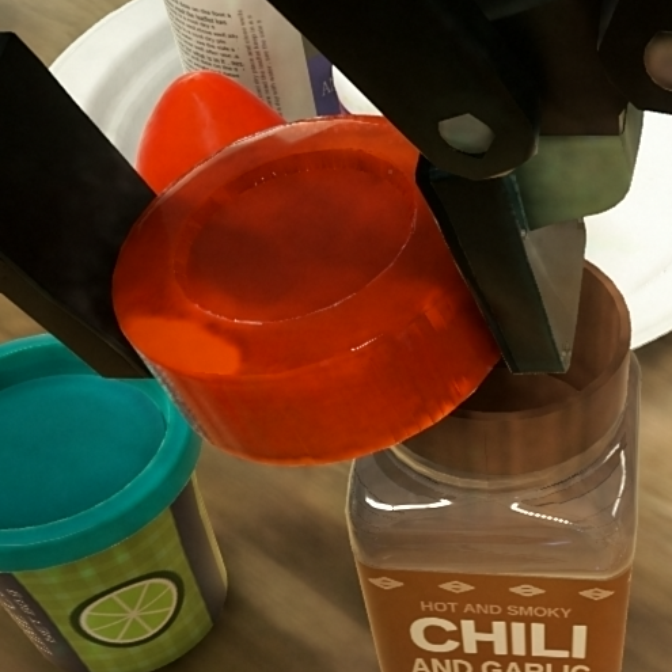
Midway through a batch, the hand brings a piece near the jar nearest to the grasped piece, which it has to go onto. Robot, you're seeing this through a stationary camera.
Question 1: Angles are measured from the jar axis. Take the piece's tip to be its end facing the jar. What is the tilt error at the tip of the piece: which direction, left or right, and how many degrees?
Right, 13°

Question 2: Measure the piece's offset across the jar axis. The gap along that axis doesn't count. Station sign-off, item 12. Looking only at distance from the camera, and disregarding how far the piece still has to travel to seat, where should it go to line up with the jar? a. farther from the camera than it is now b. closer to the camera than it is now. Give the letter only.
a

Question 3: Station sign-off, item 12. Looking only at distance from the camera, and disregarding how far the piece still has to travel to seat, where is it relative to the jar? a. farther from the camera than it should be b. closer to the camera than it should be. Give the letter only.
b

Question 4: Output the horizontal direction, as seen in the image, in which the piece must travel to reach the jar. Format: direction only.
right

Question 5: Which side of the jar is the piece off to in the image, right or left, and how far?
Left, 19 mm
